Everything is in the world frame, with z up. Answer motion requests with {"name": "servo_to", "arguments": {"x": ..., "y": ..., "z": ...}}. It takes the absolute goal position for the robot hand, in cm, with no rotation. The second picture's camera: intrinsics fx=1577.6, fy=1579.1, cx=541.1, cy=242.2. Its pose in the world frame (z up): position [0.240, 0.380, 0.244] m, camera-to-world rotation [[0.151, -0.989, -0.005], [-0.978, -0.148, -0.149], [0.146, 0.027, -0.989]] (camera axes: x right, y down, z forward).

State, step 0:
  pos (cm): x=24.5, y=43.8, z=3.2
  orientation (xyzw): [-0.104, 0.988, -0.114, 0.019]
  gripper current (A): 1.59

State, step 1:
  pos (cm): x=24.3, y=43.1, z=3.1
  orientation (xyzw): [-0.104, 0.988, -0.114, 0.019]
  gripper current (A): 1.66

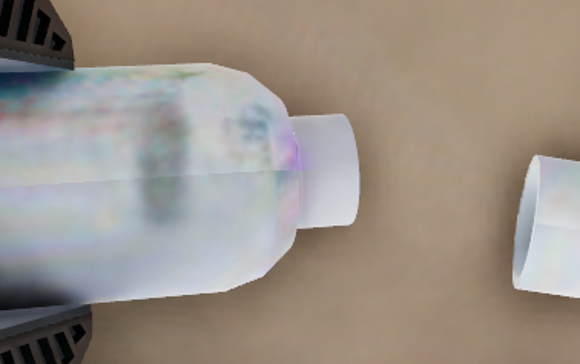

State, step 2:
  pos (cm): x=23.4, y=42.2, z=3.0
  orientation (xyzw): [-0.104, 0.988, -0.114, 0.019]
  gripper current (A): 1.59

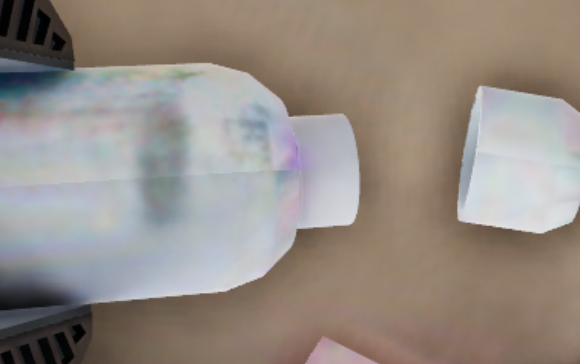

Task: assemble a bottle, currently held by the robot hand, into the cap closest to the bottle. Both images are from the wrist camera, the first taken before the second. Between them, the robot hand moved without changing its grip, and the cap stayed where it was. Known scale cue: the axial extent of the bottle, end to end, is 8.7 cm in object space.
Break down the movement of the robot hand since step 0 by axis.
x=-1.1, y=-1.6, z=-0.2
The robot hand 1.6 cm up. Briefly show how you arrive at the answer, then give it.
Now at x=23.4, y=42.2, z=3.0
Move by x=0.0, y=0.0, z=1.6
x: 23.4 + 0.0 = 23.4
y: 42.2 + 0.0 = 42.2
z: 3.0 + 1.6 = 4.6
Answer: {"name": "servo_to", "arguments": {"x": 23.4, "y": 42.2, "z": 4.6}}
